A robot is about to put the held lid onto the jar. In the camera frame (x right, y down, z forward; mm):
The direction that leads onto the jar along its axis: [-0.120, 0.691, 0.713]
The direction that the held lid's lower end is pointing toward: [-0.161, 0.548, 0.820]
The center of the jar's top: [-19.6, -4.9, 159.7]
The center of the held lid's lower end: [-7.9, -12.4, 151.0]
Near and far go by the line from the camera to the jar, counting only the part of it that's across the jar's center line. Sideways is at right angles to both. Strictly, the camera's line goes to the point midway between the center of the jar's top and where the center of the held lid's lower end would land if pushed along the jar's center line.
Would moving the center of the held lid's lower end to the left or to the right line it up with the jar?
Left
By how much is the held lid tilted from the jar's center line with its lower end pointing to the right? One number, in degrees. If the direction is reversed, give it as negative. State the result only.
-2.4
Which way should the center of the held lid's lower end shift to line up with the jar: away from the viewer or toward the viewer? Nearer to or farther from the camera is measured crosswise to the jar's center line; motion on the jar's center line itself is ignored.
Away
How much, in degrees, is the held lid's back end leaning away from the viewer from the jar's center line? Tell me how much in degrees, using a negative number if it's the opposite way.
-10.2
